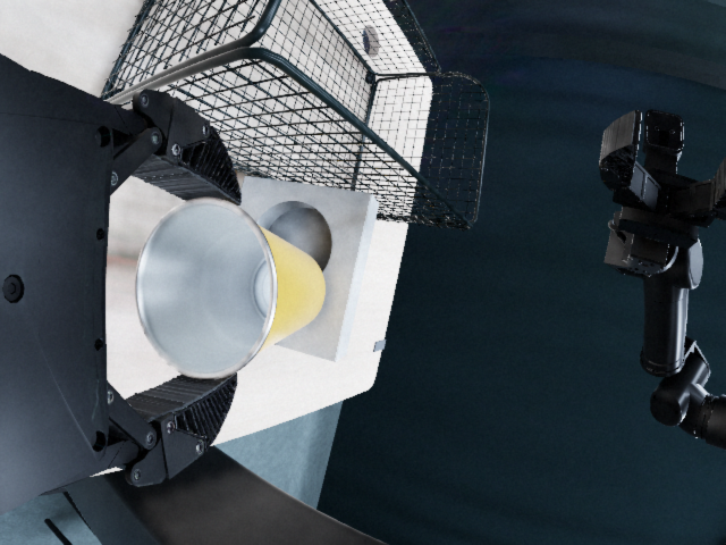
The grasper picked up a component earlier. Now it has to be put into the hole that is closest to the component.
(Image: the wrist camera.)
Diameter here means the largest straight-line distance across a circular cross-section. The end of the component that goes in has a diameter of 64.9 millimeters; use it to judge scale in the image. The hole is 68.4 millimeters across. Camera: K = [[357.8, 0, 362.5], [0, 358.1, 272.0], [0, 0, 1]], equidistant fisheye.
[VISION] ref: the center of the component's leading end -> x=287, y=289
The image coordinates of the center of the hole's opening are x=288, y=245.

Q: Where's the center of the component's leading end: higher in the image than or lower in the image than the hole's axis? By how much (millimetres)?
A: 33 mm lower

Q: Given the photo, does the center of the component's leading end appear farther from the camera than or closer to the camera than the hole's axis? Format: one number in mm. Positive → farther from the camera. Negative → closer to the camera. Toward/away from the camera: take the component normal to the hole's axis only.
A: -6

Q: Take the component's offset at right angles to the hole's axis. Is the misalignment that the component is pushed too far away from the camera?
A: No

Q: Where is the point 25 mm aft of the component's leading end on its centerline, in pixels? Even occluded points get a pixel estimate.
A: x=273, y=289

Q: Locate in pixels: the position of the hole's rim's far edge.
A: x=250, y=239

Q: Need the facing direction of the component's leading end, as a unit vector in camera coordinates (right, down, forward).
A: [0.20, 0.05, 0.98]

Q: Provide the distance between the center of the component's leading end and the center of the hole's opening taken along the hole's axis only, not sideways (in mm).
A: 3

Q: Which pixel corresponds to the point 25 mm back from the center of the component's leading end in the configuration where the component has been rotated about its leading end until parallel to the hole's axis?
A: x=273, y=289

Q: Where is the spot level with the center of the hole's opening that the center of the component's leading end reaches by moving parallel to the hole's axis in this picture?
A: x=289, y=289
